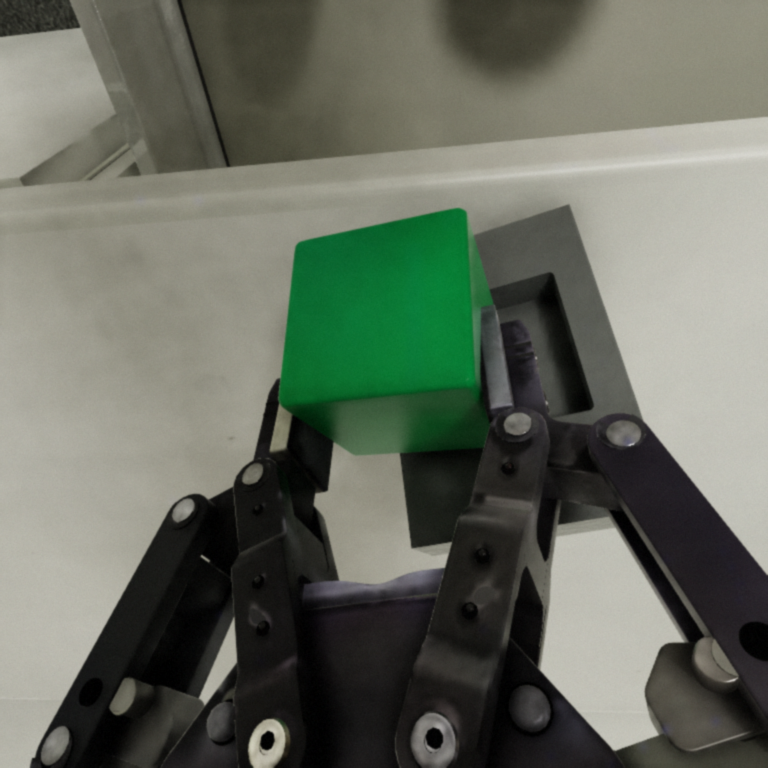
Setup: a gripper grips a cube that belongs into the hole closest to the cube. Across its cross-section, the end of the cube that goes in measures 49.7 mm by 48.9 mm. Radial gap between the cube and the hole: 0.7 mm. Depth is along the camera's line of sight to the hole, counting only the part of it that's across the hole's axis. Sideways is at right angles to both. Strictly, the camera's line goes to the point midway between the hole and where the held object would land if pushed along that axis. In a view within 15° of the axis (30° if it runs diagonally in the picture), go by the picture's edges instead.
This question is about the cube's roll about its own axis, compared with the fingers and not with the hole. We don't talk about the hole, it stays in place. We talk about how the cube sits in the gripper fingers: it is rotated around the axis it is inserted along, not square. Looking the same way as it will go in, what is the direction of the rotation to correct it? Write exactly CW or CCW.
CCW

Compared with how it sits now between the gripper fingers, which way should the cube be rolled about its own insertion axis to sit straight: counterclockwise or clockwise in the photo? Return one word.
counterclockwise

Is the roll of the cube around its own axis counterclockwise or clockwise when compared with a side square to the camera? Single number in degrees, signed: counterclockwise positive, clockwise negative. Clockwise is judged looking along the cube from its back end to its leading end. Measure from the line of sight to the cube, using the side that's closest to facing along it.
-31

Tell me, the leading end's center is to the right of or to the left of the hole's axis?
Left

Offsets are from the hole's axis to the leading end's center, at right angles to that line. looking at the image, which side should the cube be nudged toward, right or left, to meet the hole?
right

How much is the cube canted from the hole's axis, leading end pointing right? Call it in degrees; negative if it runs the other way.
-1

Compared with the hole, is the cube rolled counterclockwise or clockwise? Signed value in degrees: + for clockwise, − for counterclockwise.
8

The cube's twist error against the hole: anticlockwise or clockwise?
The twist error is clockwise.
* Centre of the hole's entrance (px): x=494, y=355
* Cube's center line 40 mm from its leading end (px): x=384, y=321
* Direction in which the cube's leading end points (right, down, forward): [0.33, 0.38, 0.87]

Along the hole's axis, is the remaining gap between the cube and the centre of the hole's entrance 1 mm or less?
No
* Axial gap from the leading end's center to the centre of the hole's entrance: 0.6 cm
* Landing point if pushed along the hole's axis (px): x=428, y=386
